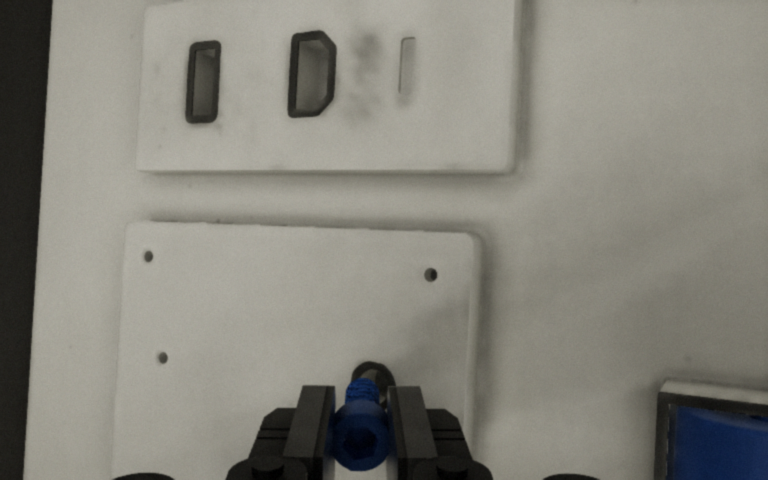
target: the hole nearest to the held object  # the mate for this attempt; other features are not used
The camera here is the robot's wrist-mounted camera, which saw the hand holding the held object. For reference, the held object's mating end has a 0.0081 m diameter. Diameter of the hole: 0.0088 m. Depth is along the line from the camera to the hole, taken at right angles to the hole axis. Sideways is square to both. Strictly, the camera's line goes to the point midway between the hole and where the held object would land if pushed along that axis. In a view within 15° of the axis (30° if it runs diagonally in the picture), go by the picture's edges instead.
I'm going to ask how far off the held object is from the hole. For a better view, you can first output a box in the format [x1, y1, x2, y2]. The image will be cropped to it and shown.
[250, 300, 430, 480]
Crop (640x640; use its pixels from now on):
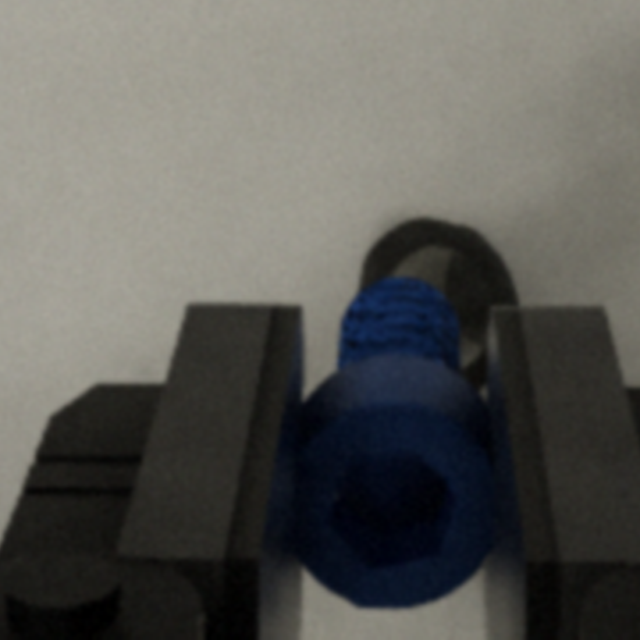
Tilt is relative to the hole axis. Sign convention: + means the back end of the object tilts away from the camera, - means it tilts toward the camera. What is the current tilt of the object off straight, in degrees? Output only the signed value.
-23
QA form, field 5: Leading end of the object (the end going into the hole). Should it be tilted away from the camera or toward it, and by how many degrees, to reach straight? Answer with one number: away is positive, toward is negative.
-23°
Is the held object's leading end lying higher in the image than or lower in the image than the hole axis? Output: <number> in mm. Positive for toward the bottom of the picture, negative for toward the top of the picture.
0.6
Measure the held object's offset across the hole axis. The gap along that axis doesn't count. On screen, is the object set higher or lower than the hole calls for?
lower
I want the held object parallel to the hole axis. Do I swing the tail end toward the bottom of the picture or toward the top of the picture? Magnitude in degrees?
19 deg up
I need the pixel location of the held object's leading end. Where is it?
(399, 330)
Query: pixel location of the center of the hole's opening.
(436, 309)
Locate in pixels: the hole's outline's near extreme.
(490, 292)
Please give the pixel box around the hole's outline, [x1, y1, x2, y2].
[381, 246, 493, 373]
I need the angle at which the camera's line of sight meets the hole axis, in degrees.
28
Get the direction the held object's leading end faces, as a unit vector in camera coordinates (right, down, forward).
[-0.03, -0.15, 0.99]
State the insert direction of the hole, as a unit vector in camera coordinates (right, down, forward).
[0.44, 0.04, 0.90]
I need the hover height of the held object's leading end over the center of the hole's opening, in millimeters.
6.4
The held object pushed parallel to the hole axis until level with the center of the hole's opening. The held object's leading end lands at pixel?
(441, 317)
